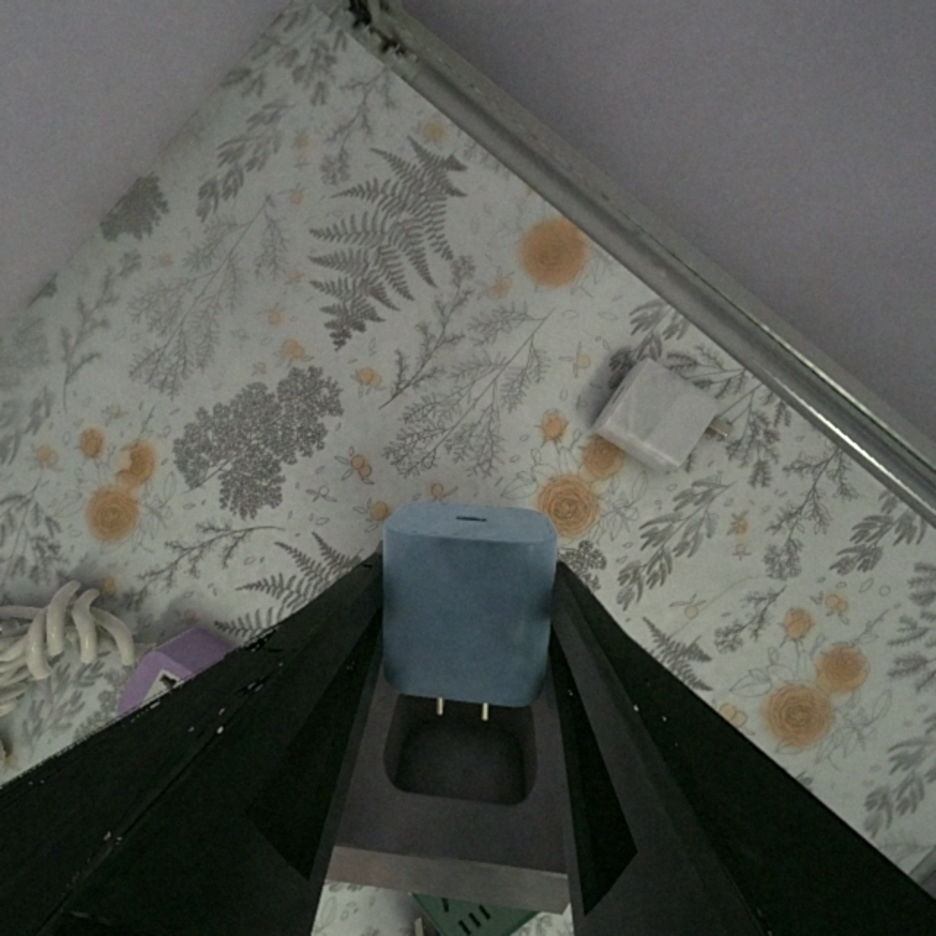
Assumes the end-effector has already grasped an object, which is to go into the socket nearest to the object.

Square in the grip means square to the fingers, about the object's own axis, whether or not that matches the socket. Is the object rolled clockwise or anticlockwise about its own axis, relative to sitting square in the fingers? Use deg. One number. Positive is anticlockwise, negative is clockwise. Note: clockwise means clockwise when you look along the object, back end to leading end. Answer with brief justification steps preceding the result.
Across its leading end, its midline runs from (438, 706) to (487, 712)
Square in the fingers, that would run from (438, 706) to (487, 711)
So it's rolled about 1° clockwise
Answer: -1

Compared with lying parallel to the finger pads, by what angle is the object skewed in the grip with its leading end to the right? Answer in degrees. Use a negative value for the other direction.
0

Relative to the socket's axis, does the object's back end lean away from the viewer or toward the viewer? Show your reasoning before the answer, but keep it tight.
If it were straight, the object would be seen about 26° from end-on
It's seen about 44° from end-on
Its back end leans 44 - 26 = 18° away from the viewer, so its leading end points toward the viewer
Answer: Away

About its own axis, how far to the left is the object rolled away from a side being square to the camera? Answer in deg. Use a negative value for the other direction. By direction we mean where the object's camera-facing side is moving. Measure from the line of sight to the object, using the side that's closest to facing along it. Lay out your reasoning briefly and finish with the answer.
Across its leading end, its midline runs from (438, 706) to (487, 712)
Square to the camera, that would run from (438, 707) to (487, 710)
So it's rolled about 4° to the left
Answer: 4

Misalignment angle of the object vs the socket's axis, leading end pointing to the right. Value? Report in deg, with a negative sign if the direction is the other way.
-1

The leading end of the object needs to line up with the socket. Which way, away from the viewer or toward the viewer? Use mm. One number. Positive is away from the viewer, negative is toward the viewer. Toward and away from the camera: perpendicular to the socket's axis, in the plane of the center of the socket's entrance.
2.8
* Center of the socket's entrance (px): (462, 731)
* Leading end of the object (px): (462, 709)
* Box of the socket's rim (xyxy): [383, 676, 537, 805]
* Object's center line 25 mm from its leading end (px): (466, 631)
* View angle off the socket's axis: 23 degrees
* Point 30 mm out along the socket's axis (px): (463, 677)
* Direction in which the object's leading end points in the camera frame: [-0.04, 0.98, 0.17]
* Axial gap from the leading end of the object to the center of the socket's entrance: 19.0 mm
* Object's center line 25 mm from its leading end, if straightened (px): (464, 655)
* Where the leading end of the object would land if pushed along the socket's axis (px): (461, 741)
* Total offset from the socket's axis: 2.8 mm
